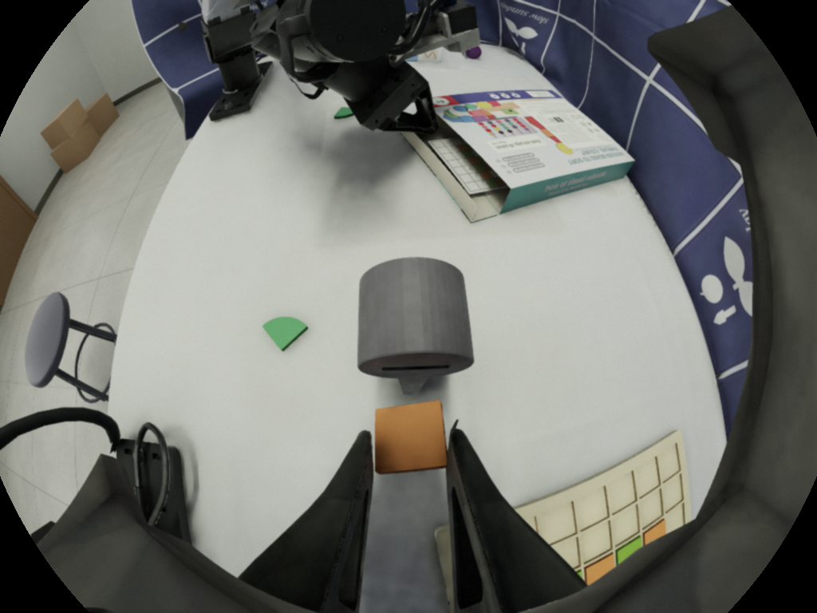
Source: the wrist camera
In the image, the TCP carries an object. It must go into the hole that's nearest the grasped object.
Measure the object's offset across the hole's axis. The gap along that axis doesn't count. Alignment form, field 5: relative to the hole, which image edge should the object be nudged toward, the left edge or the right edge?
Right edge

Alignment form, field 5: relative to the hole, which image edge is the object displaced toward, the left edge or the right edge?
Left edge

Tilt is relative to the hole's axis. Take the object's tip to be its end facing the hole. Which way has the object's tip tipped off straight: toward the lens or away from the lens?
Away from the lens, by 20°.

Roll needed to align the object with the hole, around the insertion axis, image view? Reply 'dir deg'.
cw 14

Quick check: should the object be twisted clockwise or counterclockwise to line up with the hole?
clockwise

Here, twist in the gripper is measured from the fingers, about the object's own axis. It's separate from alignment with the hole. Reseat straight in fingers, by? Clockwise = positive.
+14°

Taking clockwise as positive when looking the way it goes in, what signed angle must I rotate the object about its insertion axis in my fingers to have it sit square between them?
14°

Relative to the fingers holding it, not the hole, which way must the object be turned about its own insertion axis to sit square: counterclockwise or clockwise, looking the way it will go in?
Clockwise
